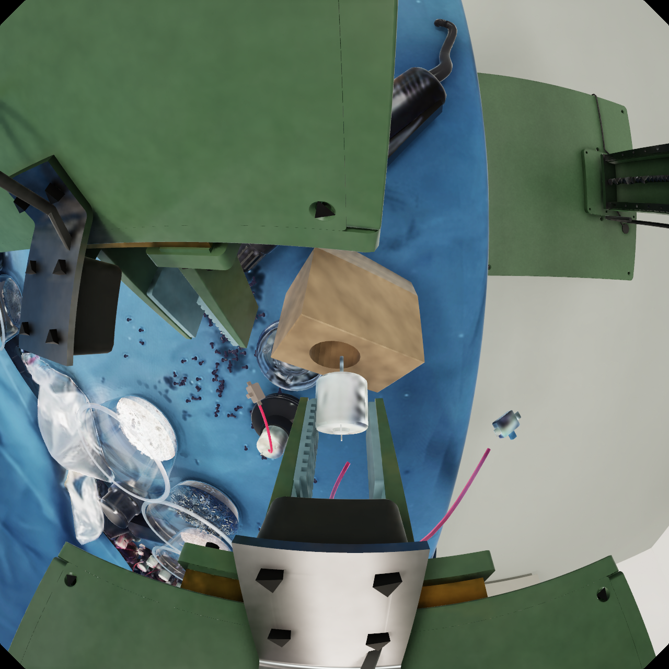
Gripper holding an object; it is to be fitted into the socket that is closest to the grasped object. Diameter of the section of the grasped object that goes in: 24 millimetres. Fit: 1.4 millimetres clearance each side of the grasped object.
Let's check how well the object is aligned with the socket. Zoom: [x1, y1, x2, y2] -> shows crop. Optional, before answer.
[220, 270, 510, 560]
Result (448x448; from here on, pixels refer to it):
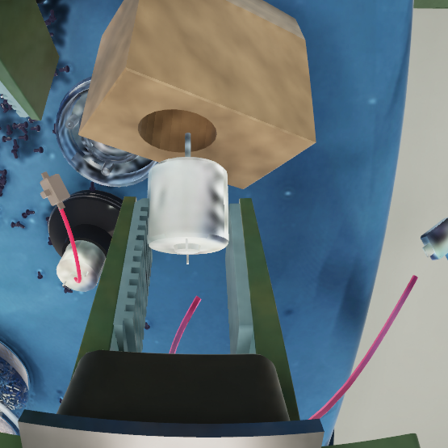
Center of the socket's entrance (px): (177, 132)
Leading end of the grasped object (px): (188, 134)
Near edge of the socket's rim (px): (178, 109)
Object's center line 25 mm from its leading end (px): (187, 210)
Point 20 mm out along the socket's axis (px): (171, 185)
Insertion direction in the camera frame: [0.08, -0.80, 0.59]
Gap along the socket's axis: 5 mm
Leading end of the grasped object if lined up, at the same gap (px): (175, 146)
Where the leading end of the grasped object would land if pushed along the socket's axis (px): (189, 119)
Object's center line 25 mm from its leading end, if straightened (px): (181, 206)
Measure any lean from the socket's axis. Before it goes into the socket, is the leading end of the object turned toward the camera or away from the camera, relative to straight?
toward
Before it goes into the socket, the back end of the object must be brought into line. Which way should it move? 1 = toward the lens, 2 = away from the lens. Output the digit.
1
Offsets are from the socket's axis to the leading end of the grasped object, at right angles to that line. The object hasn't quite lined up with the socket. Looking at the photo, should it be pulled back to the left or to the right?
It should be pulled back to the left.
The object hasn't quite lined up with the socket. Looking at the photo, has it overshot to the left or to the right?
It has overshot to the right.
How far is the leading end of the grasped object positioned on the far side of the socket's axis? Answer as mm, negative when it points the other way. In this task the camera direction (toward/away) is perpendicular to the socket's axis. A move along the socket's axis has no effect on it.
-8
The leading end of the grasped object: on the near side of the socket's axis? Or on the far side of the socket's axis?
Near side
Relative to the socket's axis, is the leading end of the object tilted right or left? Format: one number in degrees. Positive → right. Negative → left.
-4
